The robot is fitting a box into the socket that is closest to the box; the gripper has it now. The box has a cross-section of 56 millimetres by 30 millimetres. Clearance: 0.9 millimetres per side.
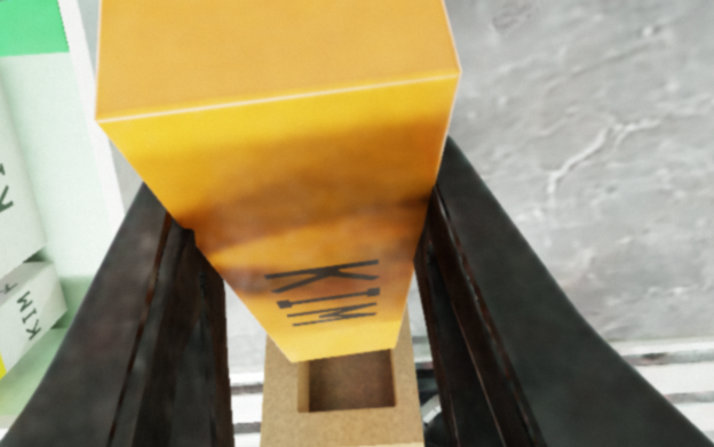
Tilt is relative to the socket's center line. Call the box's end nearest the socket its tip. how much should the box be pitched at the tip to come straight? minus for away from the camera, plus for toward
+16°
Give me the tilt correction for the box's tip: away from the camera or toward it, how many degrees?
Toward the camera, 16°
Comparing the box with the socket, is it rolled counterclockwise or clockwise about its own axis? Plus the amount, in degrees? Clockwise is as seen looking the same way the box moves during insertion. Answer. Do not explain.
4° counterclockwise
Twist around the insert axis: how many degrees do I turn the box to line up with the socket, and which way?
4°, clockwise
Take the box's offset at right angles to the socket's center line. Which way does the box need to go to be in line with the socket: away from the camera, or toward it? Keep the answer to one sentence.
It needs to go toward the camera.
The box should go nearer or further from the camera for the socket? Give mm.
Nearer, 2 mm.
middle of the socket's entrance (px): (344, 328)
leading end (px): (331, 260)
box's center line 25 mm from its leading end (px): (325, 228)
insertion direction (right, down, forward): [0.07, 0.62, 0.78]
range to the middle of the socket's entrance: 19.8 cm
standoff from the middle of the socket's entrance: 39 mm
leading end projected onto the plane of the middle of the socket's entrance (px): (342, 324)
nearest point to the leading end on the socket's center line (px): (333, 264)
